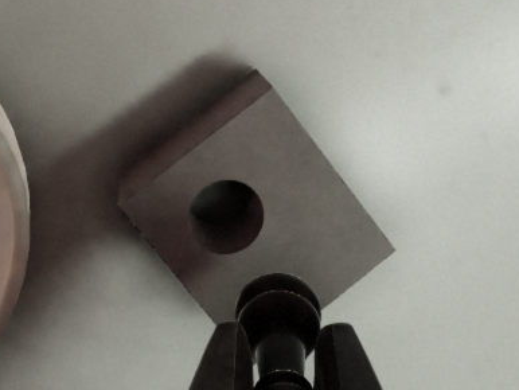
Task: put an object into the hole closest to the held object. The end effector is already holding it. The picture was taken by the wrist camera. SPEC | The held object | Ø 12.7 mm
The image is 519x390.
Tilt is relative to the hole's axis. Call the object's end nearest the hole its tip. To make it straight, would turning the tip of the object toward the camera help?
No

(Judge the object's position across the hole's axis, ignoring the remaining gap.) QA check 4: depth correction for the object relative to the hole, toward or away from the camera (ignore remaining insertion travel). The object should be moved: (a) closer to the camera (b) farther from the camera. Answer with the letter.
a

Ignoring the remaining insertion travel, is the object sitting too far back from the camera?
Yes.

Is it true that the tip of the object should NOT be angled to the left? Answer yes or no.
no

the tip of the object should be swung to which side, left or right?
left
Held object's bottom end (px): (277, 307)
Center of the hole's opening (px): (226, 217)
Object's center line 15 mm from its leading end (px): (282, 386)
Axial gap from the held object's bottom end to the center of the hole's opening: 19.3 mm
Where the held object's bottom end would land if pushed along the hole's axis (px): (257, 252)
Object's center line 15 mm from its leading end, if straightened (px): (299, 365)
